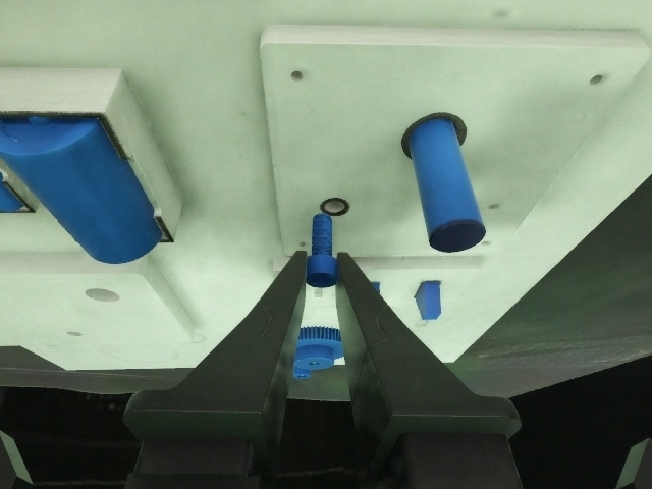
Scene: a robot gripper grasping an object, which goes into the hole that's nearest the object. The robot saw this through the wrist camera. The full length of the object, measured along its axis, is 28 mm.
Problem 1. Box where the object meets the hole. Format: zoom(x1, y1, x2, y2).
zoom(260, 150, 410, 300)
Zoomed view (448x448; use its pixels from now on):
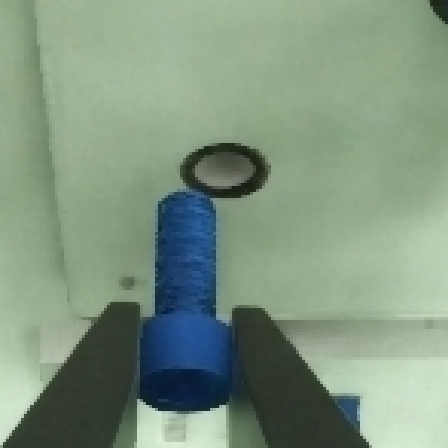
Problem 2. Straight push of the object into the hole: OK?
Not yet. Swing the object's rear end 2 degrees right, pivoting on its leading end. Shift the object 5.4 mm right and 4.4 mm away from the camera. Then slide it straight in.
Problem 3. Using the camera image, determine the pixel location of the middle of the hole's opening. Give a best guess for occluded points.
[224, 172]
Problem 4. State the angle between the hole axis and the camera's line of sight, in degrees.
52
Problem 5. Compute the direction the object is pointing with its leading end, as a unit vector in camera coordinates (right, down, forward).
[0.01, -0.84, 0.55]
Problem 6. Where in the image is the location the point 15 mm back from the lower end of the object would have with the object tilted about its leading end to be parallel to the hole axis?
[189, 303]
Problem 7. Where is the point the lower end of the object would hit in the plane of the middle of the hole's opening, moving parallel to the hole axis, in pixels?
[185, 154]
